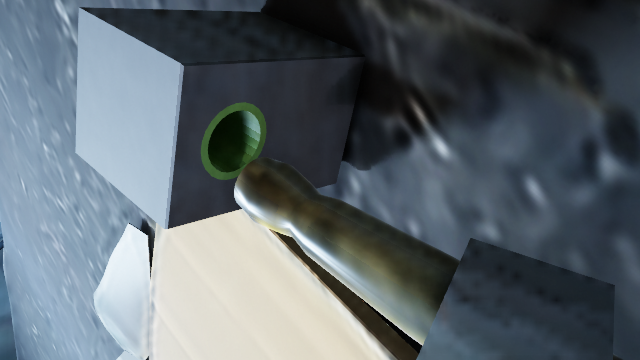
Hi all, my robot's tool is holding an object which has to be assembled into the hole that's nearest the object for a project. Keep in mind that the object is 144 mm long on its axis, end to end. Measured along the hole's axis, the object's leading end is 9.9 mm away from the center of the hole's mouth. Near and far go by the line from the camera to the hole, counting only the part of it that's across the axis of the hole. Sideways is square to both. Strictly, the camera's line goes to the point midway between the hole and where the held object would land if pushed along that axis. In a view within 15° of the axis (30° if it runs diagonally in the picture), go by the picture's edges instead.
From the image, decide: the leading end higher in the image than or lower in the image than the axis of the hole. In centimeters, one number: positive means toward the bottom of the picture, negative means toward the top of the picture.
0.4
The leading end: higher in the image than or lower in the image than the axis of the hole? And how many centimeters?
Lower, 0.4 cm
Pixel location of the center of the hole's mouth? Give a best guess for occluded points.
(235, 142)
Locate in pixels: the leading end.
(247, 177)
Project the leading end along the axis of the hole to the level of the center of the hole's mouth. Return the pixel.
(212, 153)
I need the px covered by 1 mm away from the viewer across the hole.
3.9
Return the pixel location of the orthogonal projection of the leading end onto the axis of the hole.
(270, 164)
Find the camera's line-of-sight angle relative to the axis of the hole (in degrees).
46 degrees
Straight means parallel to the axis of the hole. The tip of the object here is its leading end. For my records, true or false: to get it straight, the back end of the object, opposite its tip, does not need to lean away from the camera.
True
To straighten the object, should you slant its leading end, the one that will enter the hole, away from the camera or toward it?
away
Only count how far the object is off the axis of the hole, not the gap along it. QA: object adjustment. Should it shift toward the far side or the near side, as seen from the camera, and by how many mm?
Far side, 3 mm
